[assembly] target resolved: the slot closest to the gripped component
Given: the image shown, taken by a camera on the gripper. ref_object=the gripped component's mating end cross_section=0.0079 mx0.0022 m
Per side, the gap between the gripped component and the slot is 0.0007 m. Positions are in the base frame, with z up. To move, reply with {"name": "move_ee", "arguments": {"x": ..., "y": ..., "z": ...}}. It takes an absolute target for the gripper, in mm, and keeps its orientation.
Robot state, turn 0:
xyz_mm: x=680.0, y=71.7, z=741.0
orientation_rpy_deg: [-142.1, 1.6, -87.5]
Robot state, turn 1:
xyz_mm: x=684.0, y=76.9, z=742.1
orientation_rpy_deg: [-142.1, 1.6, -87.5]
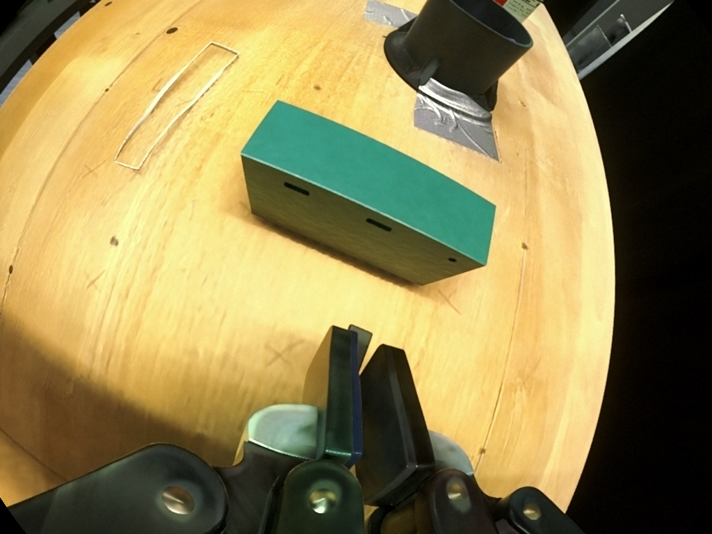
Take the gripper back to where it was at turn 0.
{"name": "move_ee", "arguments": {"x": 680.0, "y": 71.7, "z": 741.0}}
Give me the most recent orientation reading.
[-142.1, 1.6, -87.5]
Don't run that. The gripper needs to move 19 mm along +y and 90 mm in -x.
{"name": "move_ee", "arguments": {"x": 594.0, "y": 95.9, "z": 742.1}}
